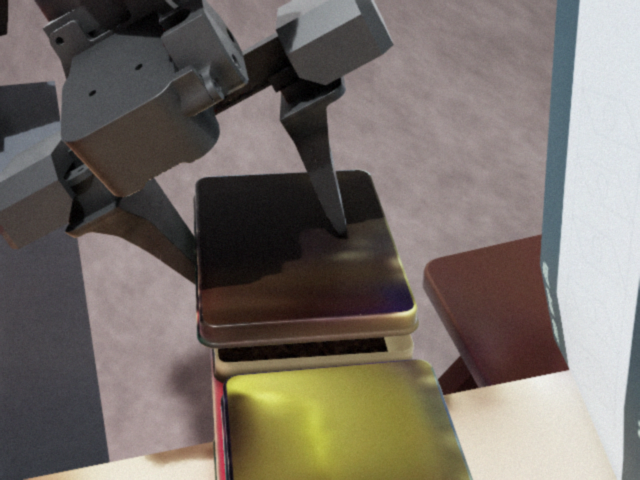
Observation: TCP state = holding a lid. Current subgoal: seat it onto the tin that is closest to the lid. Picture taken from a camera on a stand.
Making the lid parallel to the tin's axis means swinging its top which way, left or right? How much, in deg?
Right, 1°

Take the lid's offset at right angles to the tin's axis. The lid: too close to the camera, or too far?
Too close

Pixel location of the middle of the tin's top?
[301, 275]

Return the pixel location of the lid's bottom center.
[295, 256]

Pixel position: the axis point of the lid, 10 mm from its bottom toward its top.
[295, 239]

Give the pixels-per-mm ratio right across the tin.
2.0

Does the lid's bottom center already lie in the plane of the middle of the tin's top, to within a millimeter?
No

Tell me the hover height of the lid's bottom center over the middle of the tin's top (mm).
19.7 mm

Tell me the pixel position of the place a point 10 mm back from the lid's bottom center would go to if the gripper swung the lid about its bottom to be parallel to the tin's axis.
[295, 239]

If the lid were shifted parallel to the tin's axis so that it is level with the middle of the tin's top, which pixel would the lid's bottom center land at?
[294, 290]

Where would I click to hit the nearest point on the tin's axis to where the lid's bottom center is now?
[301, 243]
